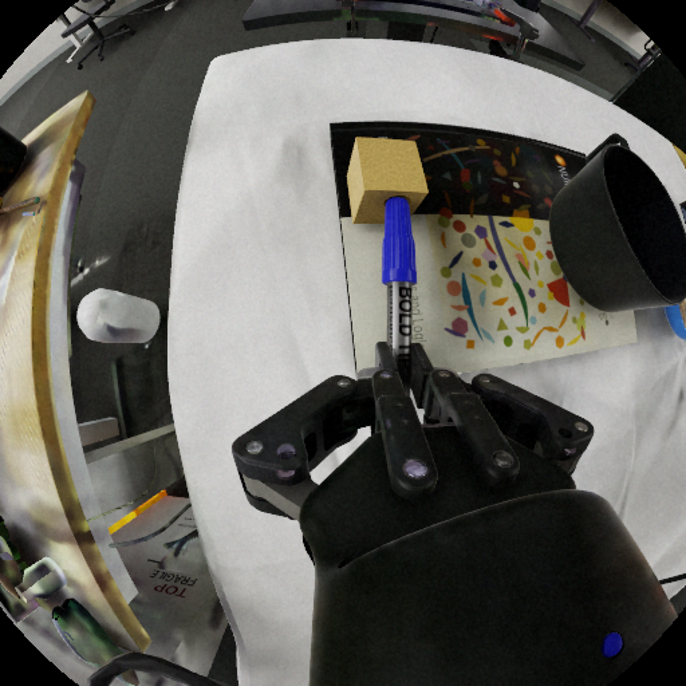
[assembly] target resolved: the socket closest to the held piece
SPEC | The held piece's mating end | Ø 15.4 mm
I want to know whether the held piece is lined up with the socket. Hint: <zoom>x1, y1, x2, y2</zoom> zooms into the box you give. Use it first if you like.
<zoom>330, 160, 470, 300</zoom>
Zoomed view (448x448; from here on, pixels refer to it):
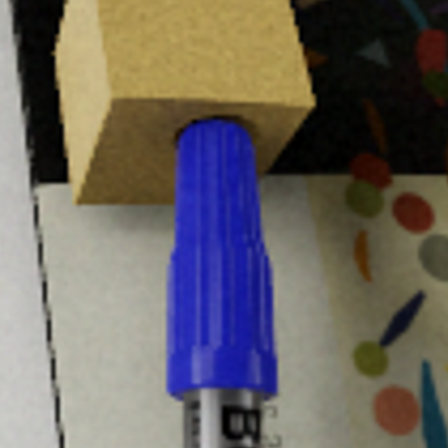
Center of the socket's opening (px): [216, 137]
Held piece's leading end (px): [215, 134]
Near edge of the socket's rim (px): [212, 115]
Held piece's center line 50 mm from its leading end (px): [222, 395]
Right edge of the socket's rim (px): [260, 131]
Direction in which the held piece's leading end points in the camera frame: [0.01, -1.00, -0.02]
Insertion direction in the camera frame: [-0.09, -0.99, 0.06]
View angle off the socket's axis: 61 deg
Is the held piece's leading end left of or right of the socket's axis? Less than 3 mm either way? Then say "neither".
neither
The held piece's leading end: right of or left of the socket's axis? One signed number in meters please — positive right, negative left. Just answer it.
-0.0001
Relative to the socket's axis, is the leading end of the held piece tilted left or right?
Right
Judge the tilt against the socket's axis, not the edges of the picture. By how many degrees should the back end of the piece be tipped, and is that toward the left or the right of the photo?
7°, toward the right.
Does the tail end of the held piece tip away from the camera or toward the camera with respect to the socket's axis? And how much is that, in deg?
Away, 3 deg
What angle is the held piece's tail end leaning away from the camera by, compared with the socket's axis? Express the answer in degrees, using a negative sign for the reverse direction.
3
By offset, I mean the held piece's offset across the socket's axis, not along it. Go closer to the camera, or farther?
Farther.
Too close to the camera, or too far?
Too close.
